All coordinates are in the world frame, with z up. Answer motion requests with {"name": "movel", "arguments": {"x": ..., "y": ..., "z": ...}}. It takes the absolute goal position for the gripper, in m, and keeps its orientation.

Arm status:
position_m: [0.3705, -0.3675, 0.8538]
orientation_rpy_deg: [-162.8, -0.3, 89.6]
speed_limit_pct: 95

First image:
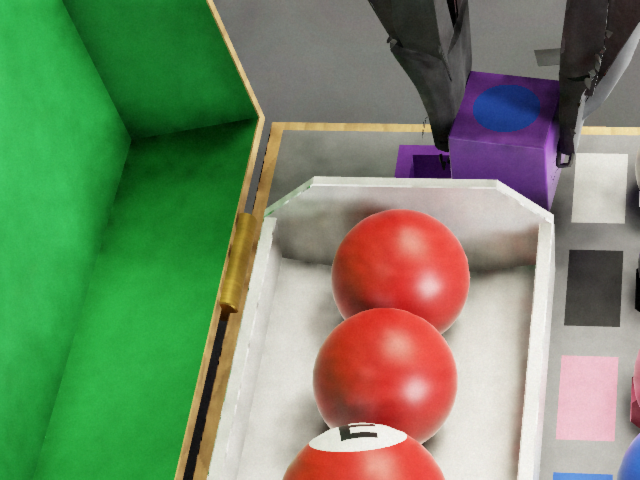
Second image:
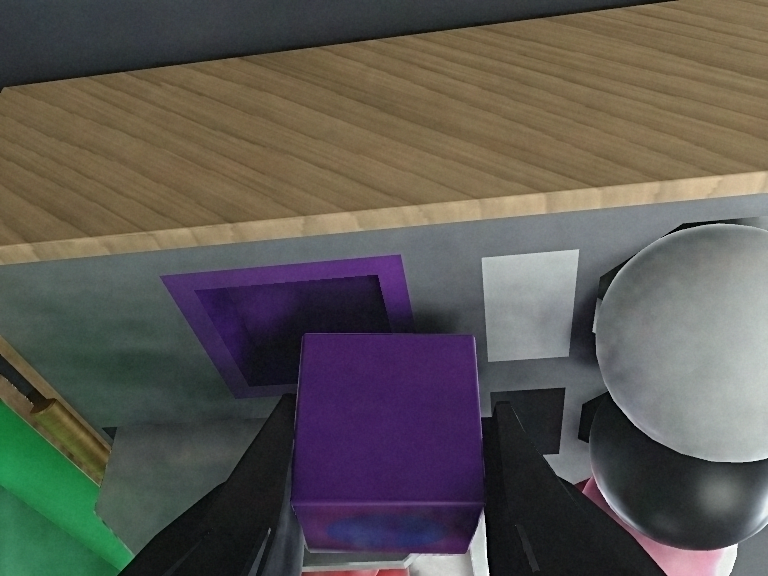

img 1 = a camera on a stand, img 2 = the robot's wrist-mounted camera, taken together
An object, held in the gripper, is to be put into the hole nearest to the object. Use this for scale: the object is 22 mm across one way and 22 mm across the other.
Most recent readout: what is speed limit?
95%
